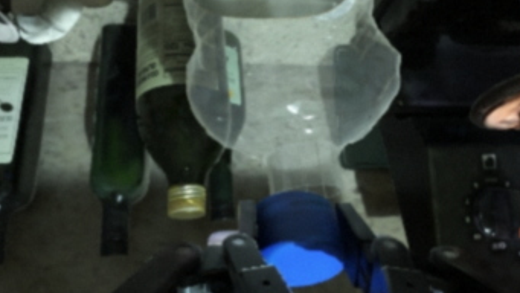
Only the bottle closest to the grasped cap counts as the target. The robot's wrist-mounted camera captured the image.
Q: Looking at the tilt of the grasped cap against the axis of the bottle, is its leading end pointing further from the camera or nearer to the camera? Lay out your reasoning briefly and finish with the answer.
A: If it were straight, the grasped cap would be seen about 80° from end-on
It's seen about 55° from end-on
Its rear end leans 80 - 55 = 25° nearer to the camera, so its leading end points further from the camera
Answer: further
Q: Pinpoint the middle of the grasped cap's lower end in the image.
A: [291, 216]
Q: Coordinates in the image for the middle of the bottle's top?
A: [306, 194]
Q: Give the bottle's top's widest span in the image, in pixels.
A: 73
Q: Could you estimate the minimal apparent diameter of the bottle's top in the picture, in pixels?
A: 17
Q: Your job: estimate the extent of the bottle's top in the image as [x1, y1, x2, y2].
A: [270, 184, 343, 203]
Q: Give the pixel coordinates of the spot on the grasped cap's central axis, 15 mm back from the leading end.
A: [294, 243]
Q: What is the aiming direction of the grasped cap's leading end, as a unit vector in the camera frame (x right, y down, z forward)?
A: [-0.01, -0.71, 0.70]
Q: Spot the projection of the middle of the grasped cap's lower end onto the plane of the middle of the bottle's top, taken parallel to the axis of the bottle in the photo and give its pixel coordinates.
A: [289, 196]
